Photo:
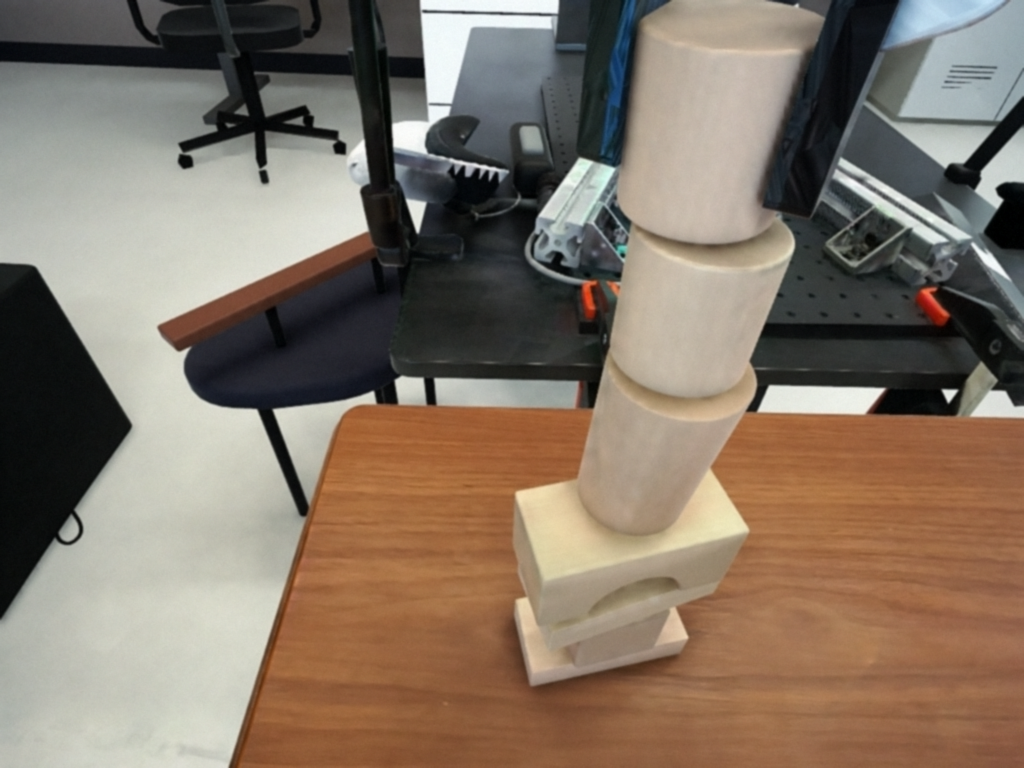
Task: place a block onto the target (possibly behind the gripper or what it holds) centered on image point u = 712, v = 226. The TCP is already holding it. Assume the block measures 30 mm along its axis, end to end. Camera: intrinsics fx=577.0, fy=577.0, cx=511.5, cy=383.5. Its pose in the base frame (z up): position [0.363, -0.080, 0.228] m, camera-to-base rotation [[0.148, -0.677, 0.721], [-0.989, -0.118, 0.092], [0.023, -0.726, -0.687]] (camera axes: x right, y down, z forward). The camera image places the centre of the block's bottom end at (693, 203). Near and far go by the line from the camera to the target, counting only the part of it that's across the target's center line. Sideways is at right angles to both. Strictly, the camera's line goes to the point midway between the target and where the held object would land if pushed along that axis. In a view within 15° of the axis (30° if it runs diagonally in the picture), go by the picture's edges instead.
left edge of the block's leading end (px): (618, 190)
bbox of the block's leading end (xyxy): [616, 167, 774, 245]
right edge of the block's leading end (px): (774, 216)
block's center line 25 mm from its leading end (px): (729, 55)
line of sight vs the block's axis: 62.2°
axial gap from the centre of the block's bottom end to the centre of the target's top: 1.5 mm
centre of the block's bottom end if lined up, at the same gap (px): (714, 218)
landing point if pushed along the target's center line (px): (692, 210)
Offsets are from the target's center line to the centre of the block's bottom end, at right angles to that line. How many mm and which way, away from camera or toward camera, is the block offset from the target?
4.7 mm away from the camera.
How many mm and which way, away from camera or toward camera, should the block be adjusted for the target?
4.7 mm toward the camera.
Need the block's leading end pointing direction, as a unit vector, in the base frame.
[0.06, -0.02, -1.00]
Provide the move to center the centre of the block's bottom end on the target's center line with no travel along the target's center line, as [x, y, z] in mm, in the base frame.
[-5.4, -3.2, 0.0]
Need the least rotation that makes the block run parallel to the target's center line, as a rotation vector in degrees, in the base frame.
[1, 3, 0]
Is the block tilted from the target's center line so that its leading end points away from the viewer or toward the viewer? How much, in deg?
away, 3.4°
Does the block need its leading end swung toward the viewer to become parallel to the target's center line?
yes
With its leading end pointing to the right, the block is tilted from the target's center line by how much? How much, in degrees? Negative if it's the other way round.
0.6
